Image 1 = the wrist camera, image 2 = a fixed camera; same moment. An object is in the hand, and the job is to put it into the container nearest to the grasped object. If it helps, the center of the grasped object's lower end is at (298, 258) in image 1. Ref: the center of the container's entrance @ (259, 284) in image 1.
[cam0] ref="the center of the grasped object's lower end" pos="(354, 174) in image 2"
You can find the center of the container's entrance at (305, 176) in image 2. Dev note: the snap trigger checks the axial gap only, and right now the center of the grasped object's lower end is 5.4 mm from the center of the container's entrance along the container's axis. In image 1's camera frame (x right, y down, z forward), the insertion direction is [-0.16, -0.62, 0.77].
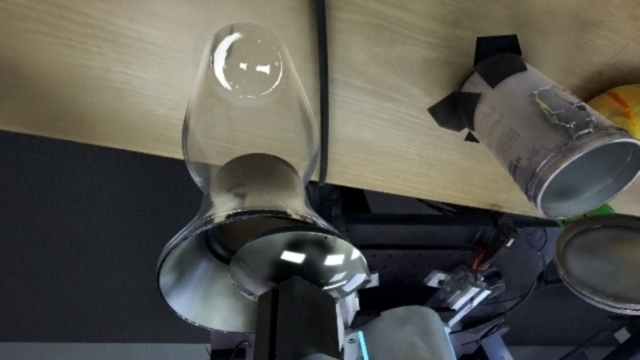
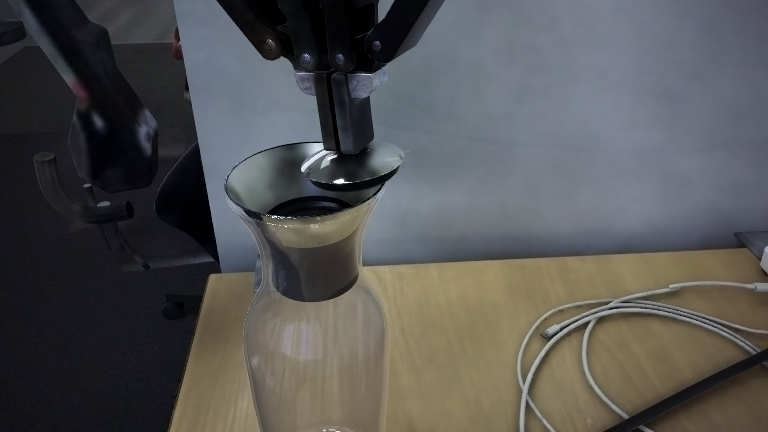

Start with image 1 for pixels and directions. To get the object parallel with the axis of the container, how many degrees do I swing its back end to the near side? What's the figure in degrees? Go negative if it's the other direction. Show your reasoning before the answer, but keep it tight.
If it were straight, the object would be seen about 51° from end-on
It's seen about 56° from end-on
Its back end leans 56 - 51 = 5° to the far side, so its leading end points to the near side
So: 5

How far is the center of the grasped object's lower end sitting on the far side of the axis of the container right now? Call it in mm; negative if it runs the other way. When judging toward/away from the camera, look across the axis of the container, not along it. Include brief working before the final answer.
Image 1: leading end at (298, 258), container at (259, 284)
Image 2: leading end at (354, 174), container at (305, 176)
Let g be the gap along the axis, d the offset away from image 1's camera, and s the offset to the right in image 1
s ≈ 16.7 mm
In image 1 it looks -8.2 mm out along the axis: 0.81 g + 0.58 d - 0.04 s = -8.2
In image 2 it looks 23.9 mm across the axis (right is positive): -0.97 d + 0.23 s = 23.9
Solving: g = 5.5 mm, d = -20.7 mm
So: -20.7

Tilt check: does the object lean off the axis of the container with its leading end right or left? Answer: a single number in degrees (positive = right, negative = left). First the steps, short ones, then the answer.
Leading end at (298, 258)
10 mm back along its center line: (298, 281)
If it were straight, that would be at (301, 280)
The difference has a component of 3.2 px left
At about 2.75 px/mm, that's 3.2 / 2.75 = 1.2 mm
Its back end leans asin(1.2 / 10) = 7° that way, so its leading end points right
So: 7

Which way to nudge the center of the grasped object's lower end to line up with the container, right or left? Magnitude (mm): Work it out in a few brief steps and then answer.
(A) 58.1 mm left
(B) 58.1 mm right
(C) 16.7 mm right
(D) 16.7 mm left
Leading end at (298, 258), container at (259, 284)
Gap along the axis ≈ 5.4 mm
Pushed straight in, it lands at (297, 248)
Its miss has a component of 40.9 px right
Scale that way ≈ 2.45 px/mm
Offset = 40.9 / 2.45 = 16.7 mm
So: D
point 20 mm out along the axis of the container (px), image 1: (260, 328)
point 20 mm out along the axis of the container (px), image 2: (302, 140)
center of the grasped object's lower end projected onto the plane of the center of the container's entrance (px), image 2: (354, 183)

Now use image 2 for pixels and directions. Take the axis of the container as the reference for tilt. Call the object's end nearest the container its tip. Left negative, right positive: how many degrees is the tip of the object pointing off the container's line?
6°

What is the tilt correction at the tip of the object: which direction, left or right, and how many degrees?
Left, 6°
